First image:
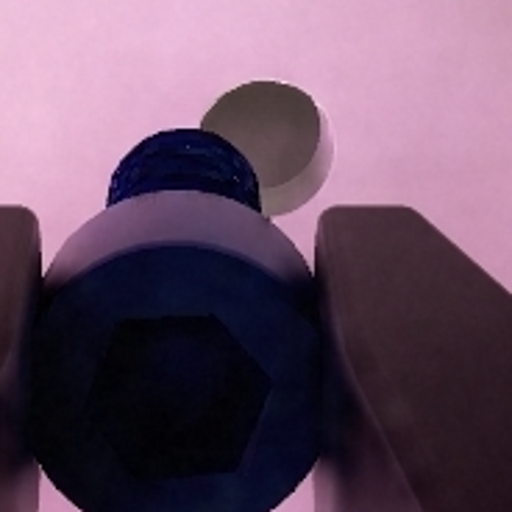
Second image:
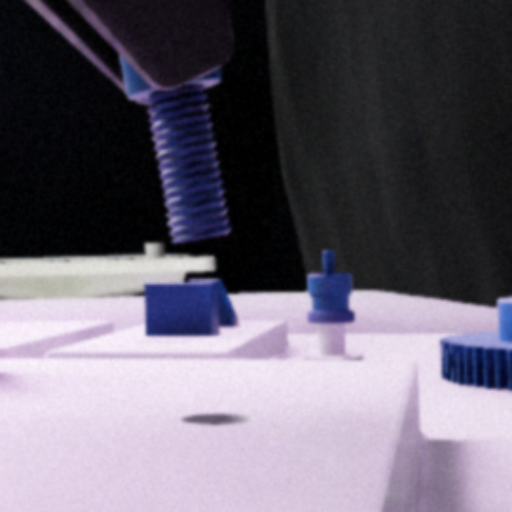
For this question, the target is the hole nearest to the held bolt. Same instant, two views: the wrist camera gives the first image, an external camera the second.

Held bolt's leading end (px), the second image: (201, 238)
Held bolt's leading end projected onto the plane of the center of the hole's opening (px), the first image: (189, 152)
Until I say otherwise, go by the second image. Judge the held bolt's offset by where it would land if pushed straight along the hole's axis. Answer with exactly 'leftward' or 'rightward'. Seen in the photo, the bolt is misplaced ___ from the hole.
leftward
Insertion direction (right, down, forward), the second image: [0.03, 1.00, -0.03]
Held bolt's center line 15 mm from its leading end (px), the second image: (182, 128)
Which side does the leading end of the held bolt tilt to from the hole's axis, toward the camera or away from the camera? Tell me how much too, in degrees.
1° away
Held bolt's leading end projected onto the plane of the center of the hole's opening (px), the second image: (207, 413)
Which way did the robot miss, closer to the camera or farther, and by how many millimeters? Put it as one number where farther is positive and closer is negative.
+4.8 mm
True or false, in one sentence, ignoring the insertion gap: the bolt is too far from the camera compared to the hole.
True, it is too far from the camera.
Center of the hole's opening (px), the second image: (217, 418)
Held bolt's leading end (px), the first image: (184, 199)
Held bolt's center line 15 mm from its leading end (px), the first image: (178, 286)
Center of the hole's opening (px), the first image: (265, 148)
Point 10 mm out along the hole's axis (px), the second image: (214, 341)
